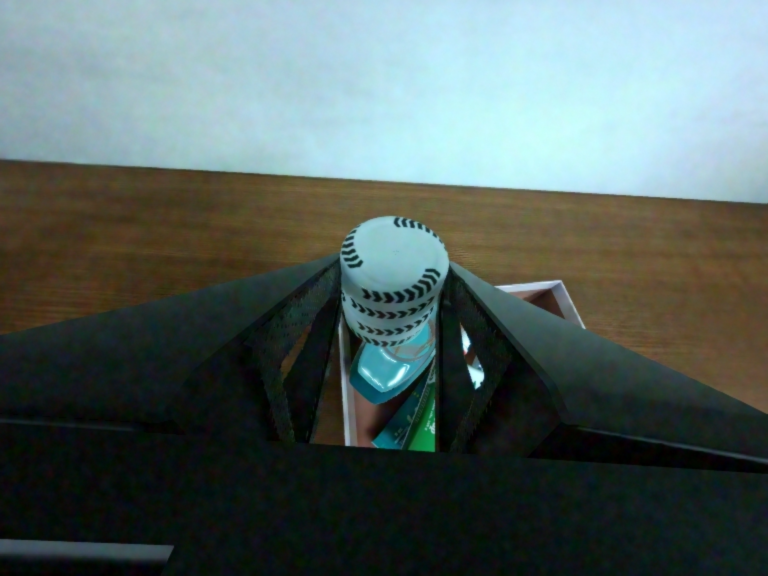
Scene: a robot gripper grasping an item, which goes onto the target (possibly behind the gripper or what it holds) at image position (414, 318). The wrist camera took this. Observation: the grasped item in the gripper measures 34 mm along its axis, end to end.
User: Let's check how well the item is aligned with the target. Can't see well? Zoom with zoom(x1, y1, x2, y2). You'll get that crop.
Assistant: zoom(290, 230, 470, 410)
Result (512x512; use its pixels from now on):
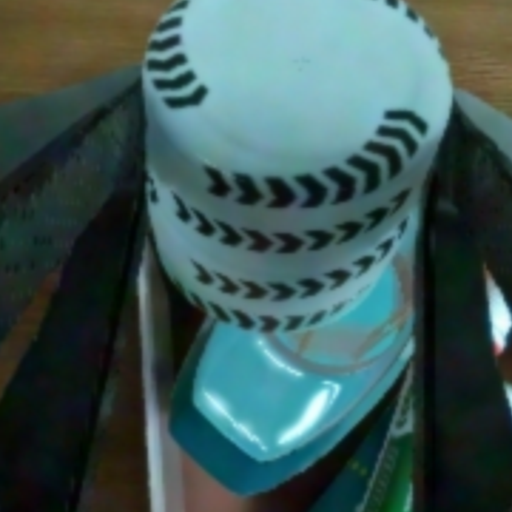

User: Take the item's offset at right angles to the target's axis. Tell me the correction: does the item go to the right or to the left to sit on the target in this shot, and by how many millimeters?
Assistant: To the right, 12.3 millimeters

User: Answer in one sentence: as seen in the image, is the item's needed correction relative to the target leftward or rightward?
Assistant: Its needed correction is rightward.

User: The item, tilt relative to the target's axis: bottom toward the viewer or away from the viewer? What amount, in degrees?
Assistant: 8.8° toward

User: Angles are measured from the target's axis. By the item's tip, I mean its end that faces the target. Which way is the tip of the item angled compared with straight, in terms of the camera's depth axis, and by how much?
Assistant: Toward the camera, 8.8°
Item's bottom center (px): (272, 223)
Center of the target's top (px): (353, 250)
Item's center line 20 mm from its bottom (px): (286, 140)
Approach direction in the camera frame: [-0.04, 0.41, 0.91]
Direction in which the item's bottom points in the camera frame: [-0.07, 0.54, 0.84]
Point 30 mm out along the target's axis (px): (394, 170)
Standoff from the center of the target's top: 10.6 mm
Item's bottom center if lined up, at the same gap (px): (365, 227)
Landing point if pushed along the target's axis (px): (269, 246)
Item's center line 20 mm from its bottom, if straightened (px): (281, 163)
